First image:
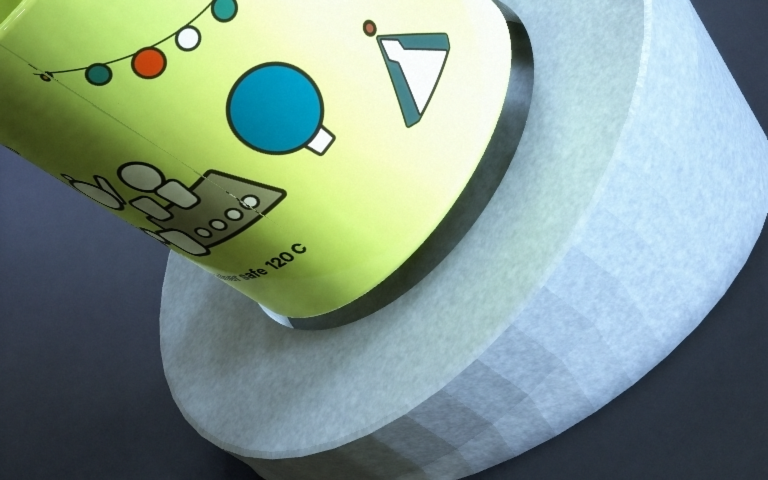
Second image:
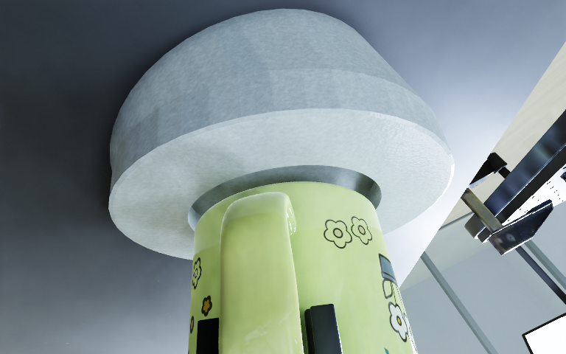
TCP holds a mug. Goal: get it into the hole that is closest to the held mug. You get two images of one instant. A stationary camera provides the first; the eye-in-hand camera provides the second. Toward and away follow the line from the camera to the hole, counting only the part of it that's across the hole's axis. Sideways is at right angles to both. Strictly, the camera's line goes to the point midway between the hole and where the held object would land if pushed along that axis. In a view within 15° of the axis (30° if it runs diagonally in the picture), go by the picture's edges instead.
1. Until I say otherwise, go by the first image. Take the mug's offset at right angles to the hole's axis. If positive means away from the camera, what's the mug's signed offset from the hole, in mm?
-5.9 mm

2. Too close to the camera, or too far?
Too close.

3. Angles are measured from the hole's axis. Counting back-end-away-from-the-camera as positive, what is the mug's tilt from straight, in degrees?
5 degrees
